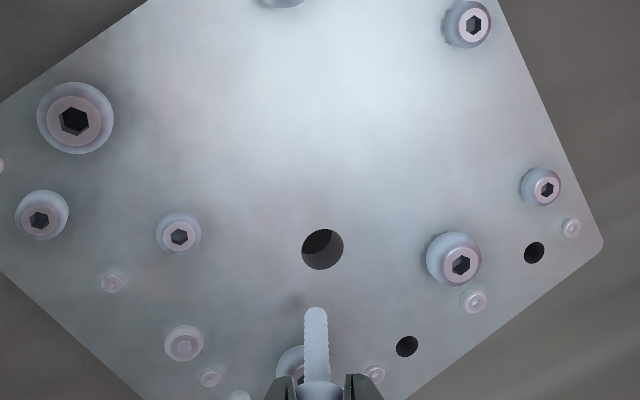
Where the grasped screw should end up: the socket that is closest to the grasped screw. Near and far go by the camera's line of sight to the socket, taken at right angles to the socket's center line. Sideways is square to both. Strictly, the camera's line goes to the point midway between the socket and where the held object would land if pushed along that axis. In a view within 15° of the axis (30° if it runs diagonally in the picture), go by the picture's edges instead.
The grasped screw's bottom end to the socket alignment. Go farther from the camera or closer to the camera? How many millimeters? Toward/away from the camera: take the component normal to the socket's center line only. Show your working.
Leading end at [315, 314], socket at [322, 249]
Gap along the axis ≈ 8.9 mm
Pushed straight in, it lands at [305, 295]
Its miss has a component of 29.0 px farther from the camera
Scale that way ≈ 3.83 px/mm
Offset = 29.0 / 3.83 = 7.6 mm
Answer: 7.6 mm closer

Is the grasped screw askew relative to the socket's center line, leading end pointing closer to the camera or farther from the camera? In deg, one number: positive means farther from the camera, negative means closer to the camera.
-2

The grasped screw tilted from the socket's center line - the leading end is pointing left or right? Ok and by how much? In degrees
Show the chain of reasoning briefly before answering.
Leading end at [315, 314]
20 mm back along its center line: [317, 387]
If it were straight, that would be at [345, 369]
The difference has a component of 34.3 px left
At about 5.54 px/mm, that's 34.3 / 5.54 = 6.2 mm
Its tail end leans asin(6.2 / 20) = 18° that way, so its leading end points right
Answer: 18° right

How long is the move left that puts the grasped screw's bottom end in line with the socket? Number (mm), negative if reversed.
-8.9
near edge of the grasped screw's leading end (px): [310, 306]
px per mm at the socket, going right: 4.5
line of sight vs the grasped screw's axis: 41°
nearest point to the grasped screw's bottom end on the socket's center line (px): [334, 266]
